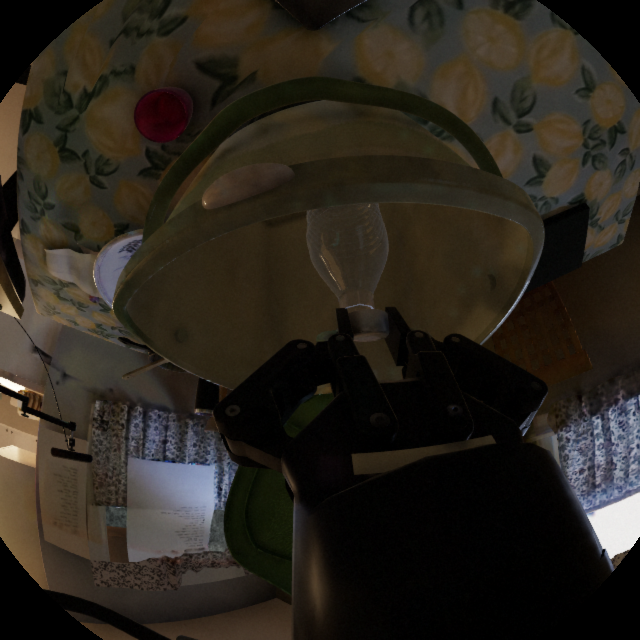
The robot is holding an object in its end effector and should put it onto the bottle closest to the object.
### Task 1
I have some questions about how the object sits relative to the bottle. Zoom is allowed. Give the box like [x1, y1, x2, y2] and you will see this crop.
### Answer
[300, 270, 400, 370]
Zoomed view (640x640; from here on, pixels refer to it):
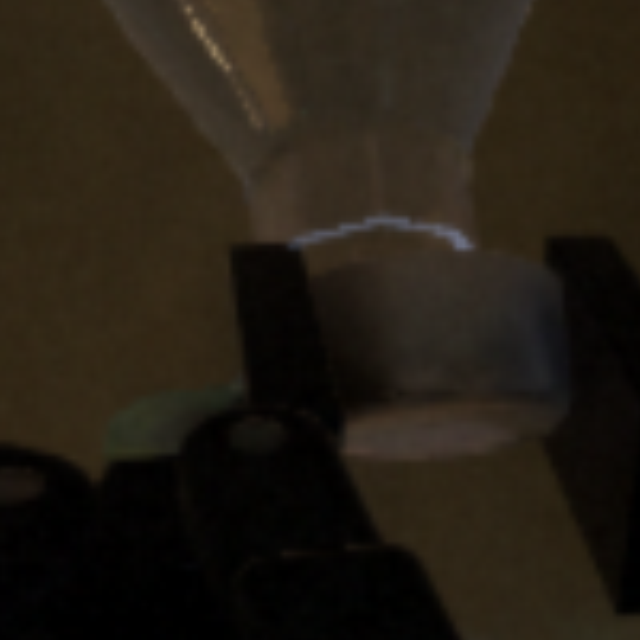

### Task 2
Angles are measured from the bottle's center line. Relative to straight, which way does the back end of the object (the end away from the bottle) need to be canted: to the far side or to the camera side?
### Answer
Camera side

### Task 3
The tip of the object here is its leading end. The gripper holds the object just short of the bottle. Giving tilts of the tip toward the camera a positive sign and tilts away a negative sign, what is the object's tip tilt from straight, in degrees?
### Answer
+10°

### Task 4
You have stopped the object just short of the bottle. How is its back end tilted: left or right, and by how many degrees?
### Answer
Left, 3°
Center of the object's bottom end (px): [424, 293]
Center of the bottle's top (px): [370, 275]
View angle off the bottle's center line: 61 deg
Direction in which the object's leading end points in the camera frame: [-0.02, -0.95, 0.30]
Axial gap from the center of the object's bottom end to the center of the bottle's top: 3.6 mm
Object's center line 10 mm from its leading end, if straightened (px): [436, 383]
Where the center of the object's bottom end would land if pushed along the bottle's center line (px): [420, 261]
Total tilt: 10 deg
